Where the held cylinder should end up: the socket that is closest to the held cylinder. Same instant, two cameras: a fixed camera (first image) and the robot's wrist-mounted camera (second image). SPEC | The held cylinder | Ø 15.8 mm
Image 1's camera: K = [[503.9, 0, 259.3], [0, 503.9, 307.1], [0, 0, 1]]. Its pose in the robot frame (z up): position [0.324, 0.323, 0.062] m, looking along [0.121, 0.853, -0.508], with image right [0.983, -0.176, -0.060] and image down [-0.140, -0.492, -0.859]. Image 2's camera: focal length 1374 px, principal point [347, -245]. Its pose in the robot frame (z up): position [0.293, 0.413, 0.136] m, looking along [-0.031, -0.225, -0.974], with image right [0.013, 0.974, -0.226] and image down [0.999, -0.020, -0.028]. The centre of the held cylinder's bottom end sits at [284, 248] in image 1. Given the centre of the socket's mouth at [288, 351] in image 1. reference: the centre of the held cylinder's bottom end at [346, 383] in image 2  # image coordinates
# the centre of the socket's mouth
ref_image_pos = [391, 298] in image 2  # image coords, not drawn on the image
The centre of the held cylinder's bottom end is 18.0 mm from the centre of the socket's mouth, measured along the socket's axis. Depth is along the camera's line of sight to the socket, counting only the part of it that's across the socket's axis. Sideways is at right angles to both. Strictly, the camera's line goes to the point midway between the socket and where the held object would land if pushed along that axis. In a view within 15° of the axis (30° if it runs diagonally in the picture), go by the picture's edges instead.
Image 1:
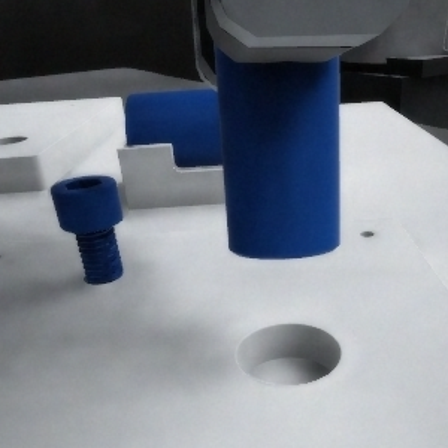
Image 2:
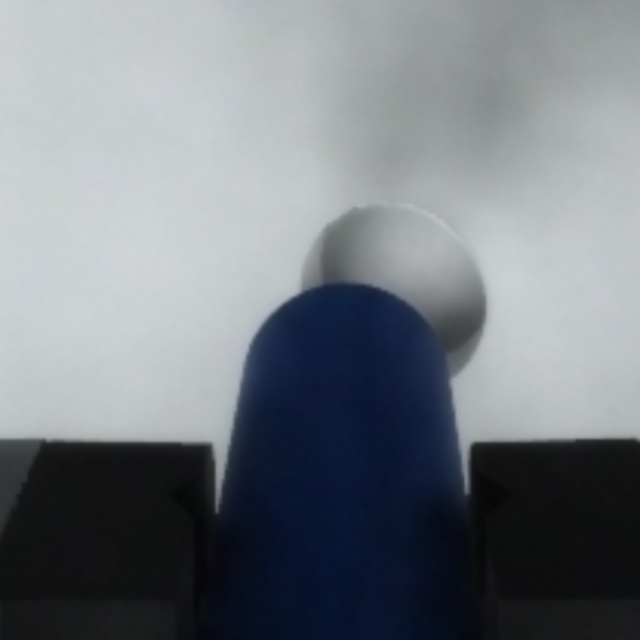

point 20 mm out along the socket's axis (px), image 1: [283, 235]
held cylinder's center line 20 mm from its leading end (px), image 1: [278, 97]
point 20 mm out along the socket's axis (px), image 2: [339, 394]
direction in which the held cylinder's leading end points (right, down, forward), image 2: [0.01, -0.01, 1.00]
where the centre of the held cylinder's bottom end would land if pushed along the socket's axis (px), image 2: [391, 299]
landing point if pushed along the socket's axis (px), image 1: [288, 351]

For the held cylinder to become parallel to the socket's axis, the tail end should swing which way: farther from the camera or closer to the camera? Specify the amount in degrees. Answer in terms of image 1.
closer, 13°
